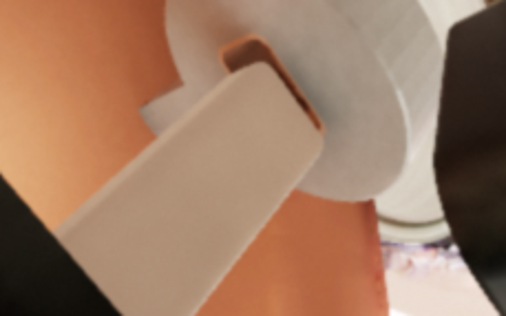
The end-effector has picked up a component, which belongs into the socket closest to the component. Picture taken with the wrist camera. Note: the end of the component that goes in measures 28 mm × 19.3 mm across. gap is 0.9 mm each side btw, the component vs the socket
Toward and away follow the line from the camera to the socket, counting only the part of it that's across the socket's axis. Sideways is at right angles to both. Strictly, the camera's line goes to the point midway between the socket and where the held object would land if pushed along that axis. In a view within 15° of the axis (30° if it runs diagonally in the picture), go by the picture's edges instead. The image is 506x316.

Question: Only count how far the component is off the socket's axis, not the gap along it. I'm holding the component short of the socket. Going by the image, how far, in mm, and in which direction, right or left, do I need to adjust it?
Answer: 4.6 mm, left
